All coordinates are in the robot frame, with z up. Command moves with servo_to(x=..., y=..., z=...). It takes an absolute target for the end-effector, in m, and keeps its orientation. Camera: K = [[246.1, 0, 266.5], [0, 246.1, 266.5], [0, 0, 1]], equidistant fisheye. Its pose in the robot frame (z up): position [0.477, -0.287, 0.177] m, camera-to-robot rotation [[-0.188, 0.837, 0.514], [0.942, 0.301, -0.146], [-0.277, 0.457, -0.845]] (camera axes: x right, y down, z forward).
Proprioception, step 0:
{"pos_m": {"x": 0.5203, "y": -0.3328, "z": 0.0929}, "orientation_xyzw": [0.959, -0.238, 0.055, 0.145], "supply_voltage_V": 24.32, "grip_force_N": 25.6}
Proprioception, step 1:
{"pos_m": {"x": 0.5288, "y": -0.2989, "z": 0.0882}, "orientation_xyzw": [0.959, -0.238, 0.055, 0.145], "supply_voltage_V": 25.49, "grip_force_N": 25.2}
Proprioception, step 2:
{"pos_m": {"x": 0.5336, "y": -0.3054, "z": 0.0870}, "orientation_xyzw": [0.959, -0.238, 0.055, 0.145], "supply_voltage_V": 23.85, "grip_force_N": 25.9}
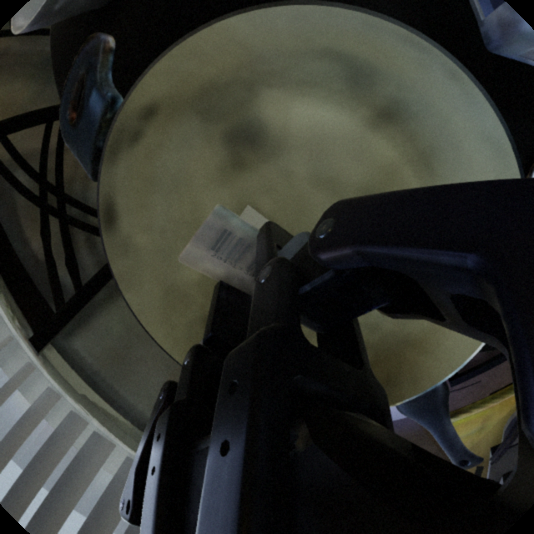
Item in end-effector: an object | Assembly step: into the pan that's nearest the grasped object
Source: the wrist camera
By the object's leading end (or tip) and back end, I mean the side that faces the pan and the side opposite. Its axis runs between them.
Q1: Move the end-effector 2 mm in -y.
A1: servo_to(x=0.5336, y=-0.3074, z=0.0870)
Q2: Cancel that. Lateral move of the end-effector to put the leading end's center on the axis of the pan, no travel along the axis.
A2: servo_to(x=0.5451, y=-0.2991, z=0.0870)
